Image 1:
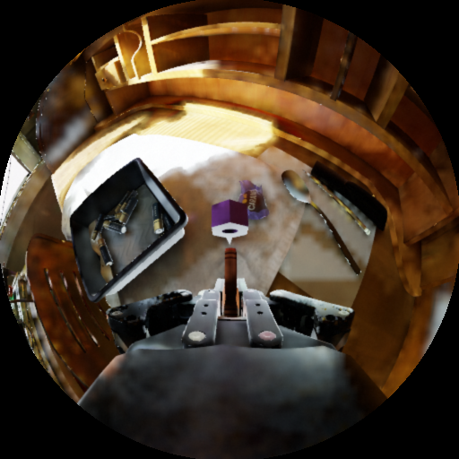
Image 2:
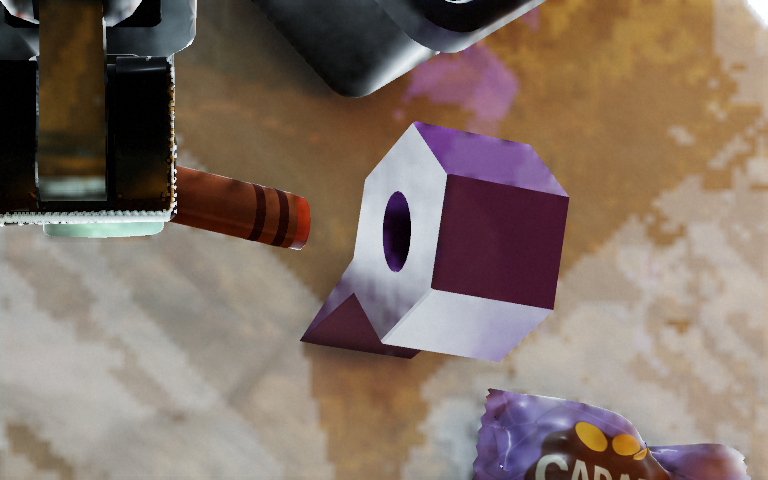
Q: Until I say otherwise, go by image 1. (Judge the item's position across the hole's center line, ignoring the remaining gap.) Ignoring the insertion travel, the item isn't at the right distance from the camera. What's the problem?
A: It's too far from the camera.
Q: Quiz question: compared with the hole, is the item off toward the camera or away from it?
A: Away from it
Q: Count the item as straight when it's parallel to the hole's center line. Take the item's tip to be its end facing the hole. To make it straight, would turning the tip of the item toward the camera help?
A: Yes
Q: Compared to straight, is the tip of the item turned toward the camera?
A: No
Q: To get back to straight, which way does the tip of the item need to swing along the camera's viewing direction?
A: Toward the camera
